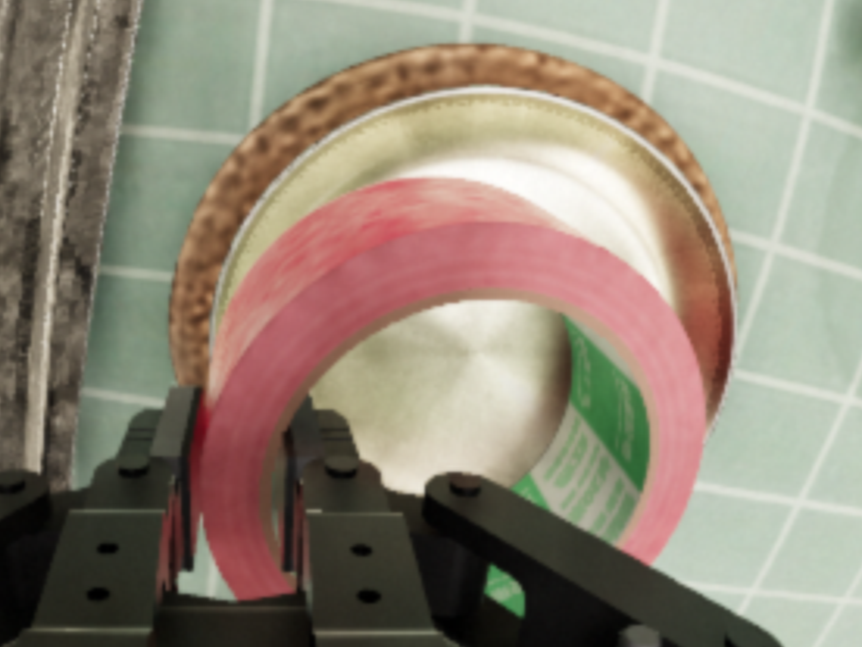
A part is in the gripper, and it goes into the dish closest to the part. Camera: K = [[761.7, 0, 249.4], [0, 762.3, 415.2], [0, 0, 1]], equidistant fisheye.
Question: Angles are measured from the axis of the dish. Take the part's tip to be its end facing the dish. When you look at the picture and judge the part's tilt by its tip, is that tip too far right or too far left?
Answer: The tip is too far left.

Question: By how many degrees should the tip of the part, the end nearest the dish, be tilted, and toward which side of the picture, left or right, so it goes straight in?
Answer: 9° to the right

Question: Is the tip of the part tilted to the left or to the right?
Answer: The tip is tilted to the left.

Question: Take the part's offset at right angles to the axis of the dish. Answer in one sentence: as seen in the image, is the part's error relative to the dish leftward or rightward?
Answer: Its error is leftward.

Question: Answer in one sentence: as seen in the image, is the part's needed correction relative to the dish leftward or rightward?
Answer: Its needed correction is rightward.
